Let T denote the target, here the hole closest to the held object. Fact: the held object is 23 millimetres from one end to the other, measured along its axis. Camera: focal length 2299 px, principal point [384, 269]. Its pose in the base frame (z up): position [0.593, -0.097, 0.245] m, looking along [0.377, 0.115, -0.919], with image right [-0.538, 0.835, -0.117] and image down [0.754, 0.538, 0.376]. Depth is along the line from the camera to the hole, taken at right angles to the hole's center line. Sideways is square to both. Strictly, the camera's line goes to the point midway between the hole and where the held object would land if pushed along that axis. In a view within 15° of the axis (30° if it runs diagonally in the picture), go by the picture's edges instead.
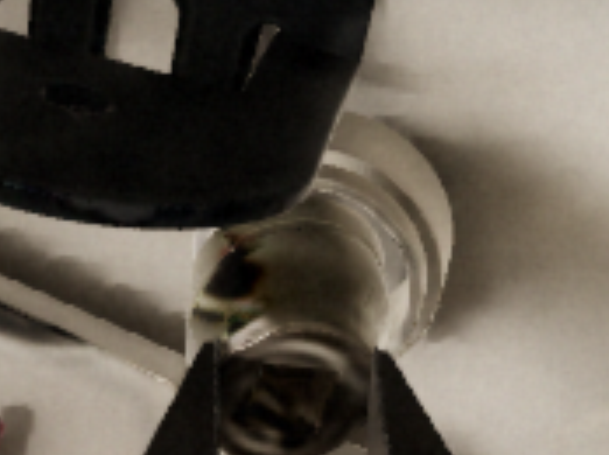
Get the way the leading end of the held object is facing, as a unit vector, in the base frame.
[-0.09, -0.24, -0.97]

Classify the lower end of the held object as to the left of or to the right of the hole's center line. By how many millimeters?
Left, 3 mm

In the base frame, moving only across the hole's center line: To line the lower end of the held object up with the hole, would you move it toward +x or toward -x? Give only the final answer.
+x

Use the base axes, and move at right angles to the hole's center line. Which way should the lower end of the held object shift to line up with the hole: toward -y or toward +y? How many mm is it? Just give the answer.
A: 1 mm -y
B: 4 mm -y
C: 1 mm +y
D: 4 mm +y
D

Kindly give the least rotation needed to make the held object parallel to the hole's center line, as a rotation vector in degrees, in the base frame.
[14, -5, 0]

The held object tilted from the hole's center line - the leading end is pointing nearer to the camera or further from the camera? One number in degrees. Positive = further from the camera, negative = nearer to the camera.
-8.0

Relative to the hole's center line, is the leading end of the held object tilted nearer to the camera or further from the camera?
Nearer

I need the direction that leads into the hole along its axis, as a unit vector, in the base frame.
[0.00, 0.00, -1.00]

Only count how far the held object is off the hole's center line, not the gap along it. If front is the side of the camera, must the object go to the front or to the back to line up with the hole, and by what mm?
To the back, 6 mm.

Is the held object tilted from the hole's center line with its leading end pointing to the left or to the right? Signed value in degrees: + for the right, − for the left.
-12.8

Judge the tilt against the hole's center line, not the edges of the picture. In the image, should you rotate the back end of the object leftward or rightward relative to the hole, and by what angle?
Leftward, 12.8°
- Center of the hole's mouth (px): [312, 279]
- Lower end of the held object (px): [287, 274]
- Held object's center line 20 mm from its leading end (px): [289, 394]
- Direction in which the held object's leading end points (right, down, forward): [-0.05, -0.56, 0.83]

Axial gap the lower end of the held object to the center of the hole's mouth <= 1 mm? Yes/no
No
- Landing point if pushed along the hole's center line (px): [309, 219]
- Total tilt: 15.0 deg
